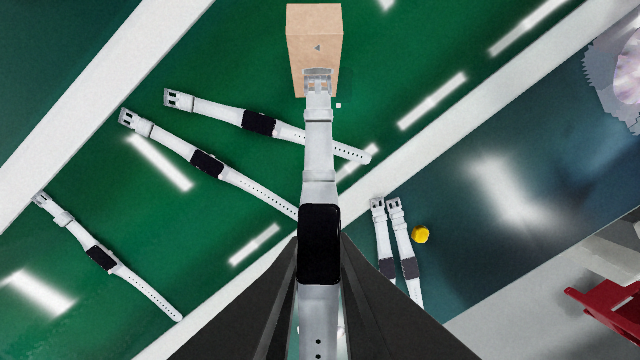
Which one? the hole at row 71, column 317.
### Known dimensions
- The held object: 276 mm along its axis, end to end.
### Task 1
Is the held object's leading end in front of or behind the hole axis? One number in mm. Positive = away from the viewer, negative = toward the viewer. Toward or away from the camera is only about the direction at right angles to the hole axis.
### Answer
-13.7

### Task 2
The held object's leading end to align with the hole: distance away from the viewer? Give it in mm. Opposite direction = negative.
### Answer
13.7

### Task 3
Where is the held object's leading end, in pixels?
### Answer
(317, 75)

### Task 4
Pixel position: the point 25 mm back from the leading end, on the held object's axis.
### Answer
(317, 102)

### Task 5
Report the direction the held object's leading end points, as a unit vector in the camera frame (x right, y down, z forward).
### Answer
[0.00, -0.95, 0.31]

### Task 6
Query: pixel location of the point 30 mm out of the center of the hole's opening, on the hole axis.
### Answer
(318, 100)

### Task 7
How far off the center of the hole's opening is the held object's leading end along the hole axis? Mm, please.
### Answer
18.9 mm

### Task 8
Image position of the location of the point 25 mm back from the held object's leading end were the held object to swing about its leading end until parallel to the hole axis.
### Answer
(318, 103)

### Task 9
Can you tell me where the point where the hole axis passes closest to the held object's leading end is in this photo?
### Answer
(318, 88)

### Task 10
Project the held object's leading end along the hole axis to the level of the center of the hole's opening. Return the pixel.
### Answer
(317, 56)
